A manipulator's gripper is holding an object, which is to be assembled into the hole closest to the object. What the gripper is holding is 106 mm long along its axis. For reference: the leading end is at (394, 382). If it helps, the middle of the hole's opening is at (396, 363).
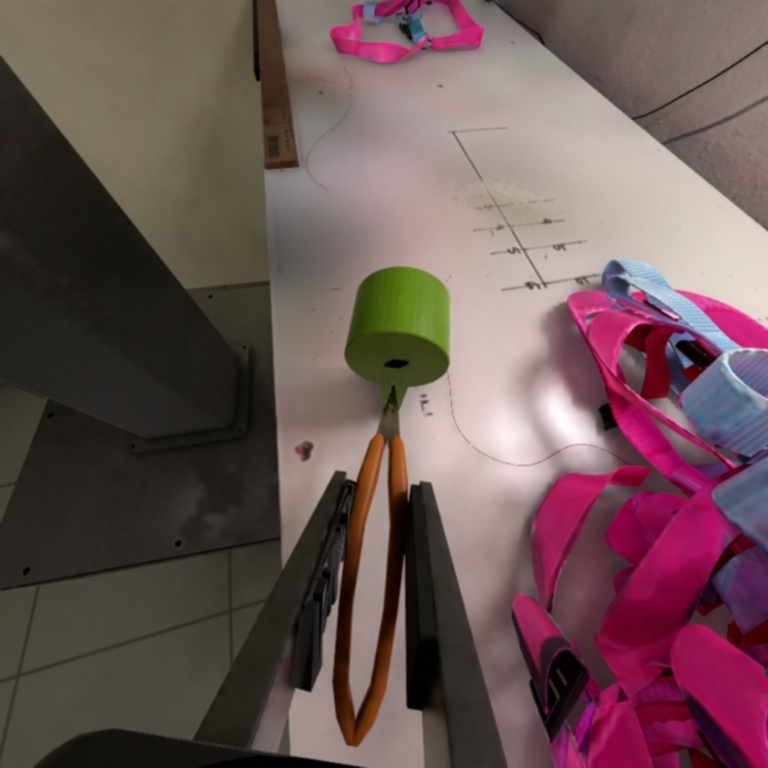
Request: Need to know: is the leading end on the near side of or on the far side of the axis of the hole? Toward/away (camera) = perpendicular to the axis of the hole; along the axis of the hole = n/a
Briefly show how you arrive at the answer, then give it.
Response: Leading end at (394, 382), hole at (396, 363)
Gap along the axis ≈ 4.8 mm
Pushed straight in, it lands at (395, 373)
Its miss has a component of 9.3 px to the far side
Scale that way ≈ 1.15 px/mm
Offset = 9.3 / 1.15 = 8.1 mm
Answer: far side

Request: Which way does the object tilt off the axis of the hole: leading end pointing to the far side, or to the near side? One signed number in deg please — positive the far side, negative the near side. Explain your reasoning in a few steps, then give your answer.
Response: If it were straight, the object would be seen about 63° from end-on
It's seen about 56° from end-on
Its back end leans 63 - 56 = 7° to the near side, so its leading end points to the far side
Answer: 7
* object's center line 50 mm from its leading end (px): (380, 500)
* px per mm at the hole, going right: 2.3
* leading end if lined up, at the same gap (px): (395, 373)
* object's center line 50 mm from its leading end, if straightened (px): (381, 502)
